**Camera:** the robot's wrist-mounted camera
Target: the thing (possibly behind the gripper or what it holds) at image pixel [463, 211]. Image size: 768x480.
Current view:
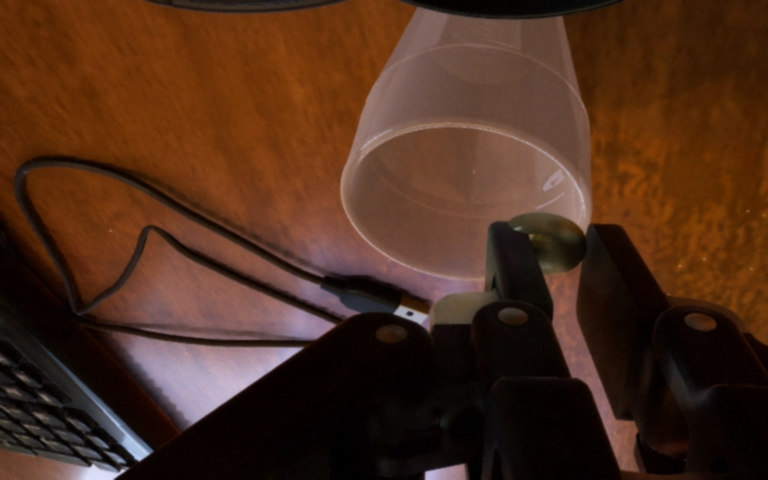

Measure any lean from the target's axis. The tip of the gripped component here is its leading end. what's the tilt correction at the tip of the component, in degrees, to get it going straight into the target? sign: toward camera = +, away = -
-7°
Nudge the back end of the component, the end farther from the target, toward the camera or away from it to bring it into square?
Toward the camera
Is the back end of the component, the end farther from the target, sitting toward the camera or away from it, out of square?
Away from it
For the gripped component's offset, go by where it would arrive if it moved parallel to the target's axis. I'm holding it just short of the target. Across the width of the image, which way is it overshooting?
To the right.
